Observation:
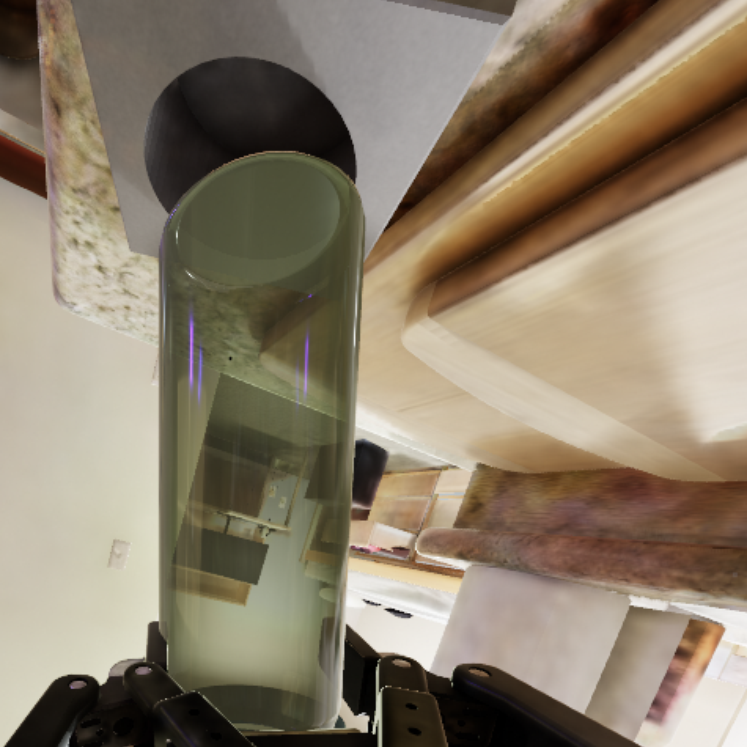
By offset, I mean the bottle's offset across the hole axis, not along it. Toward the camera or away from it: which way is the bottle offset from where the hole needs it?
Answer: Away
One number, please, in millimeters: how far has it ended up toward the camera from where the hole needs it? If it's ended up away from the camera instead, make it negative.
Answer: -4 mm
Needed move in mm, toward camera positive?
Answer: 4 mm
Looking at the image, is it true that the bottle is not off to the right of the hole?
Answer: No
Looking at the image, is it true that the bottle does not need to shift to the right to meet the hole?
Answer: Yes
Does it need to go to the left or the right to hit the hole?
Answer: left
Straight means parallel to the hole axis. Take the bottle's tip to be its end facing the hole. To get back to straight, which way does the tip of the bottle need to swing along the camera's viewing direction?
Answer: Toward the camera
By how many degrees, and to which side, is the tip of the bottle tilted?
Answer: 14.3° to the left
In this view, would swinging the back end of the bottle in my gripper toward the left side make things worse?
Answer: No
